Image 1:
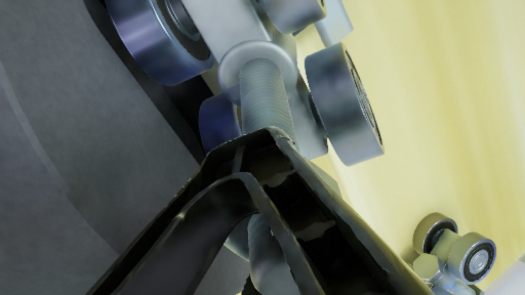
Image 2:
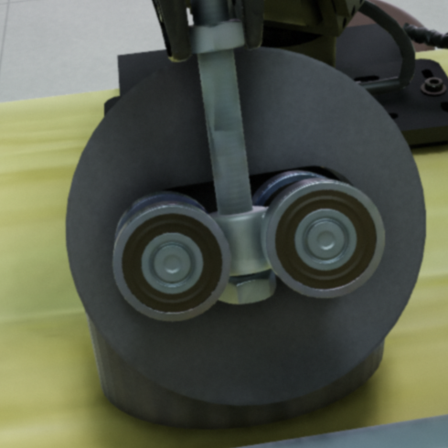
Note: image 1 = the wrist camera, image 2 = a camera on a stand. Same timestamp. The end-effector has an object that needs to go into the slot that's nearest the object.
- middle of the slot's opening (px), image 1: (174, 79)
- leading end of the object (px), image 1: (188, 94)
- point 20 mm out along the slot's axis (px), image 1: (234, 51)
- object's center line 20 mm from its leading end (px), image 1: (248, 67)
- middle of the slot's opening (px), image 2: (246, 229)
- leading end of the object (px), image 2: (230, 231)
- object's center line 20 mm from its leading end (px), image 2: (237, 239)
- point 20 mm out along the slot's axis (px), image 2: (256, 236)
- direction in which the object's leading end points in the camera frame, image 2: [0.01, -0.10, 0.99]
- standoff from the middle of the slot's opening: 1.3 mm
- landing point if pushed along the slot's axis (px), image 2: (230, 230)
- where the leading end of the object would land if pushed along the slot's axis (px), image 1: (185, 95)

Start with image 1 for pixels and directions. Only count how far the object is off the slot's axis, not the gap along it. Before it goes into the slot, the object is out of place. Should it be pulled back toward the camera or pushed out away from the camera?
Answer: Pulled back

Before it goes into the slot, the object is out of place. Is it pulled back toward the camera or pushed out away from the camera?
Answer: Pushed out

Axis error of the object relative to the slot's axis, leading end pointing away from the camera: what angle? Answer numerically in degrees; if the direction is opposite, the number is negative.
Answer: -1

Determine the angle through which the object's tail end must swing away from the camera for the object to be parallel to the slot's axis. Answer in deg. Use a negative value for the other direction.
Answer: -1

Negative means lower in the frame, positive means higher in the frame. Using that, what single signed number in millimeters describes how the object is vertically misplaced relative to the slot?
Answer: -5.4 mm

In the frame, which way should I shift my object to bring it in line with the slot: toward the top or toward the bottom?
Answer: top

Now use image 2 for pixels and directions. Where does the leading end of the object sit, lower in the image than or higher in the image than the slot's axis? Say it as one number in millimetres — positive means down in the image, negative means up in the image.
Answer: +0.5
